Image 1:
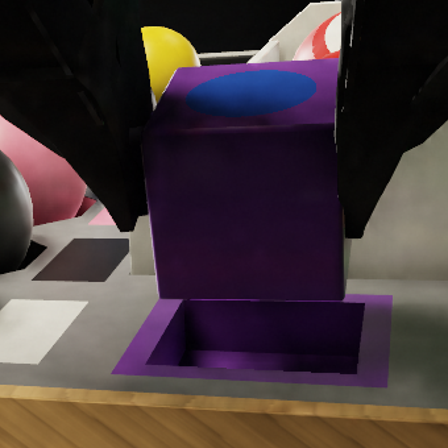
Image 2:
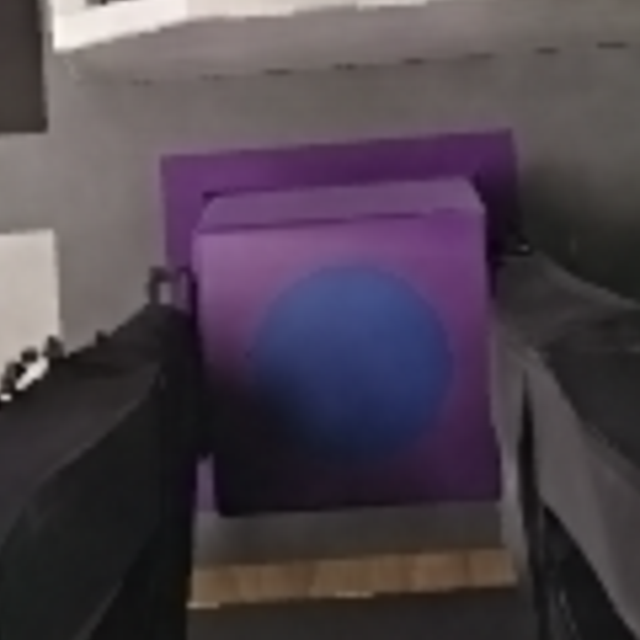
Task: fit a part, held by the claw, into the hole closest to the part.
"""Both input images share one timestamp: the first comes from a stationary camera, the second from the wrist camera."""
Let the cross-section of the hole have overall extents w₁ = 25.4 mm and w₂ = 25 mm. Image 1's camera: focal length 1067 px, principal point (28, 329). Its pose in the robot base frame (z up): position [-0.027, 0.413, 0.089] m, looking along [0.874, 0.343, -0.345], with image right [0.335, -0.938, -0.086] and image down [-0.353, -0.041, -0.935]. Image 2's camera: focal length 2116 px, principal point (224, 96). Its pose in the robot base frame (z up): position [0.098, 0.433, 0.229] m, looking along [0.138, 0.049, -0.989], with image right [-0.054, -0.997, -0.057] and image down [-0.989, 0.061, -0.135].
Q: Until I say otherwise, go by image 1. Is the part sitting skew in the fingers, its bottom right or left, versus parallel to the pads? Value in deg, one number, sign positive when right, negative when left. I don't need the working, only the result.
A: 0
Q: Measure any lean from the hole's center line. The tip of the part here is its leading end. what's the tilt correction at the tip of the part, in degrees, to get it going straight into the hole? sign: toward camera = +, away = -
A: +11°
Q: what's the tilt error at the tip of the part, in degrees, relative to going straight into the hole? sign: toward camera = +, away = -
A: -11°
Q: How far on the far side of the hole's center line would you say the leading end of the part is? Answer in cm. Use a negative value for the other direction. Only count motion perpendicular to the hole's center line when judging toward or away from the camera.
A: 0.0
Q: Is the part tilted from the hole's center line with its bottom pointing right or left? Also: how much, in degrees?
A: right, 2°
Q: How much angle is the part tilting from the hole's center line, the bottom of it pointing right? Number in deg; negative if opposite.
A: 2
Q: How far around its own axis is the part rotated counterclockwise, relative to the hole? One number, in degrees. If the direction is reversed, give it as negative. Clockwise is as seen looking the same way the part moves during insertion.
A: 1
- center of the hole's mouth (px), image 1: (260, 332)
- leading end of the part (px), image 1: (259, 258)
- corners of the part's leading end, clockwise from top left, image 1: (189, 220), (355, 218), (344, 304), (157, 301)
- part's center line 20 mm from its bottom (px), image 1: (251, 108)
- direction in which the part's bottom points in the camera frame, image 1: [0.16, 0.85, 0.51]
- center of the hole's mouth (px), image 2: (348, 321)
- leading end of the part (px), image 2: (349, 315)
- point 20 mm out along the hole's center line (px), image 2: (349, 313)
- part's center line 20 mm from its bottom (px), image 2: (350, 360)
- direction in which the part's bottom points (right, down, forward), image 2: [0.06, -0.07, 1.00]
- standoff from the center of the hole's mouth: 1.0 cm
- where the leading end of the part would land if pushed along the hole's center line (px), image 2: (349, 318)
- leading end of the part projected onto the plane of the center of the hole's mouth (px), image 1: (260, 331)
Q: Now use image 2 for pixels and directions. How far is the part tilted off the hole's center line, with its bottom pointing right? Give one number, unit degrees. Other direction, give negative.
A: 0
